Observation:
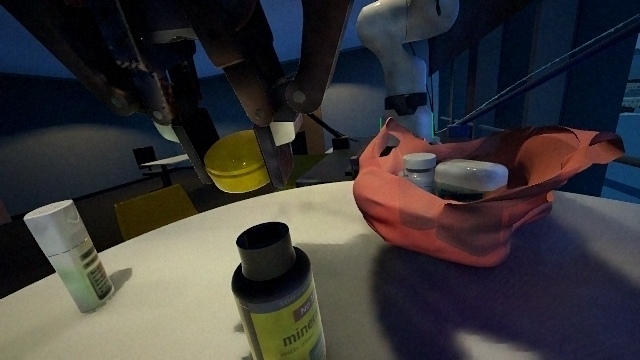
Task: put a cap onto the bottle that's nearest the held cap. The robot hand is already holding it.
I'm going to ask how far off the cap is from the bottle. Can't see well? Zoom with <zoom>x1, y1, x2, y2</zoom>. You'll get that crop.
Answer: <zoom>160, 120, 320, 280</zoom>
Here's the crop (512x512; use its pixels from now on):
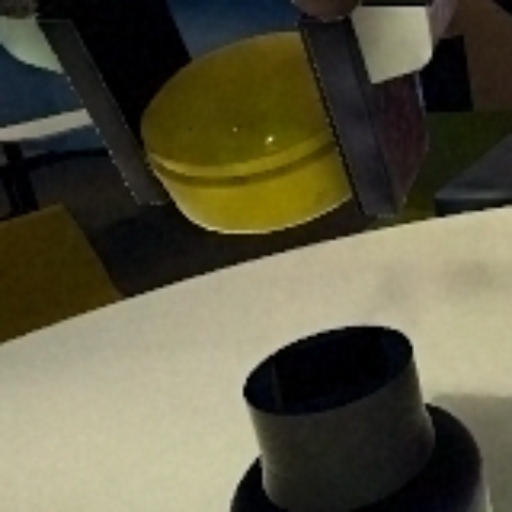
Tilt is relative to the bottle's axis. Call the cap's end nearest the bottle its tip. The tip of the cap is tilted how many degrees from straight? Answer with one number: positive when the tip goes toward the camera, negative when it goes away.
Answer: -24°
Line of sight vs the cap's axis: 55°
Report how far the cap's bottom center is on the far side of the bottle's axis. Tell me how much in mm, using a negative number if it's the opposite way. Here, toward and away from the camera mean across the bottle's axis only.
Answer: 9.6
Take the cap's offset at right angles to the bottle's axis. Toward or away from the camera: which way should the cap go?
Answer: Toward the camera
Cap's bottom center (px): (282, 155)
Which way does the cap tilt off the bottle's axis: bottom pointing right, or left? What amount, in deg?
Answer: Right, 8°
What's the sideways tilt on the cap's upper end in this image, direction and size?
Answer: Left, 8°
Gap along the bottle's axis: 39.2 mm
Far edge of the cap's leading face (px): (263, 101)
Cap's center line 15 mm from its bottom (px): (254, 88)
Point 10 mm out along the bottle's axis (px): (318, 317)
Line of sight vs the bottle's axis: 63°
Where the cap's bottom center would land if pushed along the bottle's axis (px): (326, 343)
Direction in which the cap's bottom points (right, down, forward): [0.11, 0.73, 0.68]
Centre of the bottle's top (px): (329, 365)
